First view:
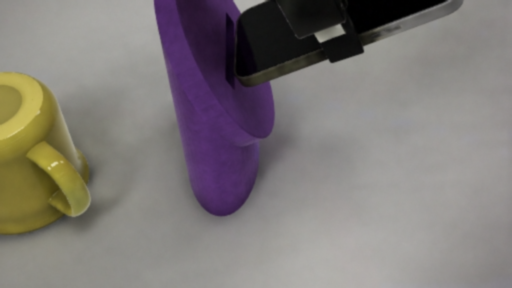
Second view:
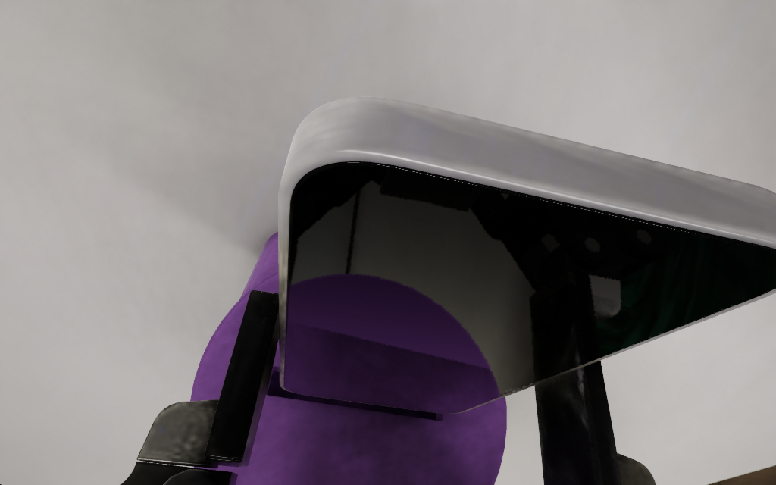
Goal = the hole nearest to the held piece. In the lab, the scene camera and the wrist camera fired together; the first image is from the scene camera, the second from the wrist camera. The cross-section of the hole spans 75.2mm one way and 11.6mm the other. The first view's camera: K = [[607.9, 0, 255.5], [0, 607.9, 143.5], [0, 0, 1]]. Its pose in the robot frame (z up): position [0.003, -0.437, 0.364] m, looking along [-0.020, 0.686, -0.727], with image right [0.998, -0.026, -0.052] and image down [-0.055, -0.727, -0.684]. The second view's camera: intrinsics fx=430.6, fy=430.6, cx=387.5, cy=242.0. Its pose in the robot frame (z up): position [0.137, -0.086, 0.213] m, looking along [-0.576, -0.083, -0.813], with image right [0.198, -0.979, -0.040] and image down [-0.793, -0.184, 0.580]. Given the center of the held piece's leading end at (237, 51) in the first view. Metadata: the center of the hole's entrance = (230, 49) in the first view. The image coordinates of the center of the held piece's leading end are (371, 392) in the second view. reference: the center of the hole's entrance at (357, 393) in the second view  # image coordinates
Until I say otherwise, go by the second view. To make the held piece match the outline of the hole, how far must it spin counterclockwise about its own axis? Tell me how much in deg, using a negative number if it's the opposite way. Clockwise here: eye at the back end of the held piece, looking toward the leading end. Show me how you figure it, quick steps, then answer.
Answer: Across its leading end, its midline runs from (297, 382) to (441, 402)
Matched to the hole, that would run from (298, 380) to (441, 404)
So it's rolled about 1° counterclockwise
So: -1
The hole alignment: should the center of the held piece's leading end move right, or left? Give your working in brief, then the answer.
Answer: Leading end at (371, 392), hole at (357, 393)
Gap along the axis ≈ 5.6 mm
Pushed straight in, it lands at (369, 394)
Its miss has a component of 12.5 px right
Scale that way ≈ 2.36 px/mm
Offset = 12.5 / 2.36 = 5.3 mm
So: left
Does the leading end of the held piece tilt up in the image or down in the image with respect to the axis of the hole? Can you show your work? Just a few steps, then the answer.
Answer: Leading end at (371, 392)
50 mm back along its center line: (400, 364)
If it were straight, that would be at (391, 369)
The difference has a component of 5.5 px up in the image
At about 3.29 px/mm, that's 5.5 / 3.29 = 1.7 mm
Its back end leans asin(1.7 / 50) = 2° that way, so its leading end points down in the image
So: down
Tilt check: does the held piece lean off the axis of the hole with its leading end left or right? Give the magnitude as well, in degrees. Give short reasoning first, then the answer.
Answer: Leading end at (371, 392)
50 mm back along its center line: (400, 364)
If it were straight, that would be at (391, 369)
The difference has a component of 8.8 px right
At about 3.18 px/mm, that's 8.8 / 3.18 = 2.8 mm
Its back end leans asin(2.8 / 50) = 3° that way, so its leading end points left
So: left, 3 degrees
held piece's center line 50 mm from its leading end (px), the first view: (304, 24)
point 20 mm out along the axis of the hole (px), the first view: (255, 37)
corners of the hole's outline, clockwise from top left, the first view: (226, 11), (234, 23), (234, 90), (225, 79)
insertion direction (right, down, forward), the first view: [-0.87, 0.35, 0.34]
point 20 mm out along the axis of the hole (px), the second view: (362, 386)
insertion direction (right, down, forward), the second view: [-0.16, 0.45, 0.88]
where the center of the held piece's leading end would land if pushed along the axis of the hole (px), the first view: (230, 54)
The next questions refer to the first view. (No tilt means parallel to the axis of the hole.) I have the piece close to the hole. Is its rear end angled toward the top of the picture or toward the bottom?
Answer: Bottom
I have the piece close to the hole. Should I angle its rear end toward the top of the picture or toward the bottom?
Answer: Top
